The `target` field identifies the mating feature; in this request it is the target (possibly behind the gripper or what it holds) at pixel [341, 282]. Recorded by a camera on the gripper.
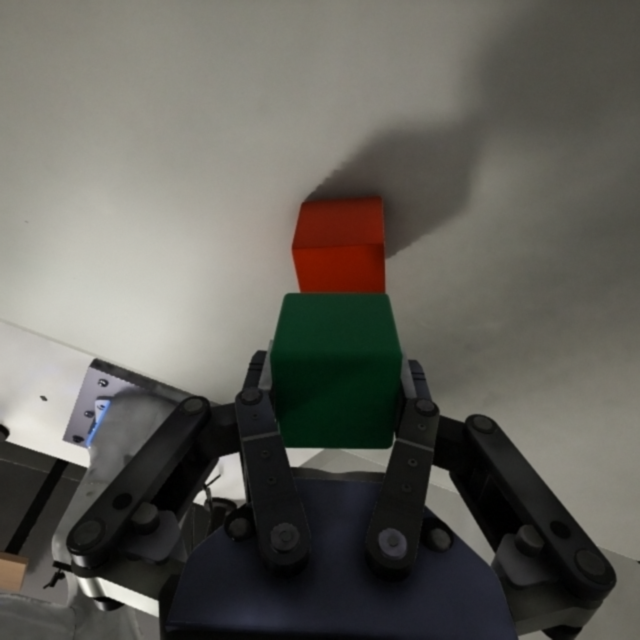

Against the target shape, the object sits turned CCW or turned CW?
CW
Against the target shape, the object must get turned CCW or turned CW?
CCW
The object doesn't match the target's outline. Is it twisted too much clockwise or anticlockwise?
clockwise
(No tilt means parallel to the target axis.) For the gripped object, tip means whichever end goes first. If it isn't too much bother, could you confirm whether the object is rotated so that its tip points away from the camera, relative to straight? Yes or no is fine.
Yes
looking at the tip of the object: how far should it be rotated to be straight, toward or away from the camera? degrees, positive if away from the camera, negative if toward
-14°
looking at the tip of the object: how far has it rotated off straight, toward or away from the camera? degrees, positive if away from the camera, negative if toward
+14°
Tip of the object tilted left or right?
Left
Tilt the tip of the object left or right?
Right
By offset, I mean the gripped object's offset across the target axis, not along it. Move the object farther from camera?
No
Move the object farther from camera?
No
